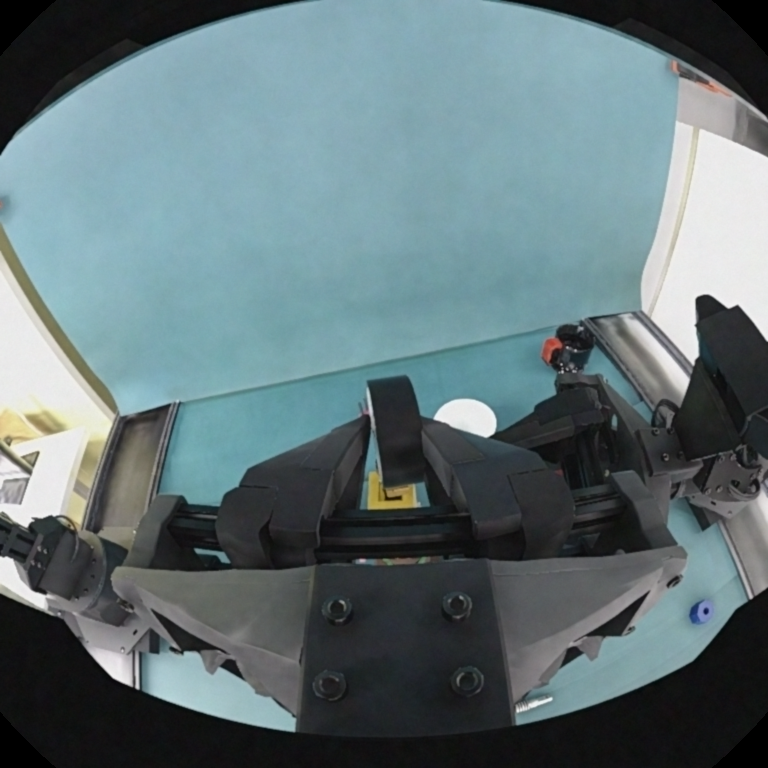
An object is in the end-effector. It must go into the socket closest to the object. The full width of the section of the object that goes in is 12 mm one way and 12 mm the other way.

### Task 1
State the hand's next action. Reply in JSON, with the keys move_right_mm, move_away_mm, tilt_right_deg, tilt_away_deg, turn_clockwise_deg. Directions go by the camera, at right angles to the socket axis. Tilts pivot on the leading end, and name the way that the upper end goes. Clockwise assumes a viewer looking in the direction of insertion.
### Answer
{"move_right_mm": -3.4, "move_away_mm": 2.3, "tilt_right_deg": -5, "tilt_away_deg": -4, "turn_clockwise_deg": 11}
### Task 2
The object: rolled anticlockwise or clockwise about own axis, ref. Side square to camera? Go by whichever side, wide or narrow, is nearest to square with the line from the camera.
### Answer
Anticlockwise
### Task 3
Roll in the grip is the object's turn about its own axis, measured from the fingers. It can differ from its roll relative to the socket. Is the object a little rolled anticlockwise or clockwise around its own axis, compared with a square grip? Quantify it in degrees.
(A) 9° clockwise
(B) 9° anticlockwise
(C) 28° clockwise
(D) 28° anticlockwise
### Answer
B
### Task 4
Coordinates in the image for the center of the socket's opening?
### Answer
(390, 490)
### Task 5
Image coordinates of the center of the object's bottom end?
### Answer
(396, 488)
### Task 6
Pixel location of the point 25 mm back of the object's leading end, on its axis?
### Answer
(395, 463)
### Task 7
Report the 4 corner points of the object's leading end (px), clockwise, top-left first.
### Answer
(385, 482), (404, 478), (407, 495), (388, 498)
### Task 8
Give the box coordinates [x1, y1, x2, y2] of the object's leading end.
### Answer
[385, 478, 407, 498]
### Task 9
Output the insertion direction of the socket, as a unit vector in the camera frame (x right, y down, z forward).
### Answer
[0.13, 0.68, 0.72]
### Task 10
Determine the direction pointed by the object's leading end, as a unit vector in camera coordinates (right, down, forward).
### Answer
[0.05, 0.74, 0.67]
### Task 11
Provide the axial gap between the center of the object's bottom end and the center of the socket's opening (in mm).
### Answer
5.3 mm
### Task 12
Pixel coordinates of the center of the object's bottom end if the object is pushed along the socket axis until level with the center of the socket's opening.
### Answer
(397, 492)
